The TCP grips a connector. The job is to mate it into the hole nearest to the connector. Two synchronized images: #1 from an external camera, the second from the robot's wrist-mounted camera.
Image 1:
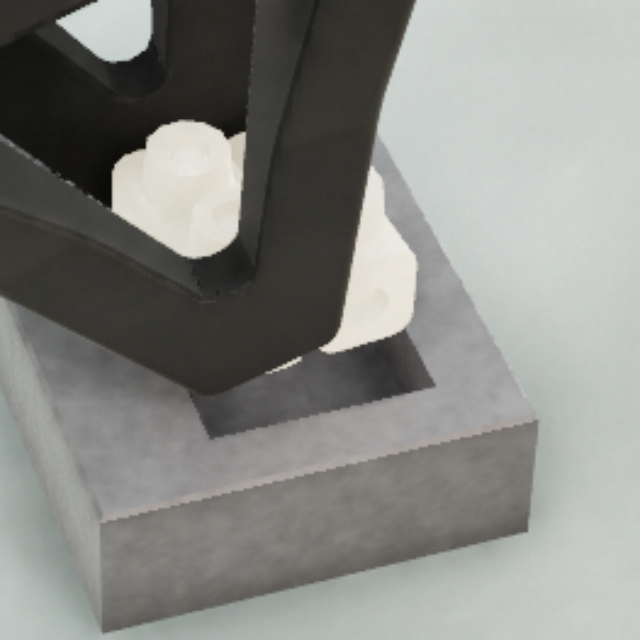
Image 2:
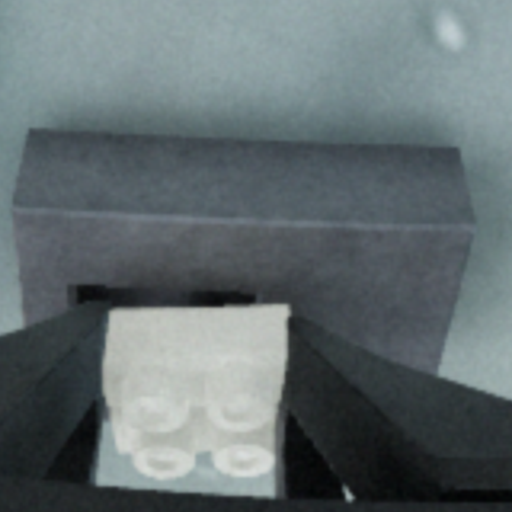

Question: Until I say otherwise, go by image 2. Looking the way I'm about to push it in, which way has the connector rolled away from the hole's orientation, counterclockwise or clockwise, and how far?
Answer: Counterclockwise, 6.2°.

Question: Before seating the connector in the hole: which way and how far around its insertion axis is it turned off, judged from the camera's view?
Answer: counterclockwise 6.2°

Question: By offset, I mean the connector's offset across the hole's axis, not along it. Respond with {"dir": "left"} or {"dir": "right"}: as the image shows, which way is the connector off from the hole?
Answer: {"dir": "right"}
